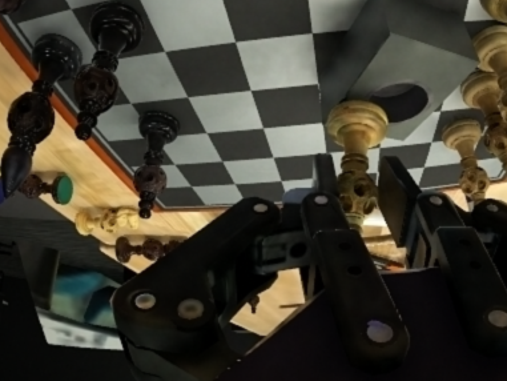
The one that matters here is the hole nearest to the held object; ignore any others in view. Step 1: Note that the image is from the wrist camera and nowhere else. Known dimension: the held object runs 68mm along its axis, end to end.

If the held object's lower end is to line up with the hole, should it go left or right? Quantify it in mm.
right, 19.7 mm

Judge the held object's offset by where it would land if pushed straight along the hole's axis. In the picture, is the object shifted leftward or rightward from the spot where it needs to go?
It's shifted leftward.

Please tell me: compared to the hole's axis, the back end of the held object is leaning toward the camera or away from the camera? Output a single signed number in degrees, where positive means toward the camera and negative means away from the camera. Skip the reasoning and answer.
4

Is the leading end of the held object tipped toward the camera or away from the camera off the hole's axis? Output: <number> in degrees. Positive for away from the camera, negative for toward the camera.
4

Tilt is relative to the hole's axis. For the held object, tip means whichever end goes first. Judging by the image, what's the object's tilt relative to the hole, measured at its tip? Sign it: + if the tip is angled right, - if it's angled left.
9°

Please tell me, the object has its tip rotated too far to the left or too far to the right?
Too far to the right.
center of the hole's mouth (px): [397, 104]
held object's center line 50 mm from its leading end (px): [351, 214]
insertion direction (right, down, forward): [-0.03, -0.80, 0.61]
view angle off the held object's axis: 52°
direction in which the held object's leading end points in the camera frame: [0.14, -0.77, 0.63]
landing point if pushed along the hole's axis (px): [356, 107]
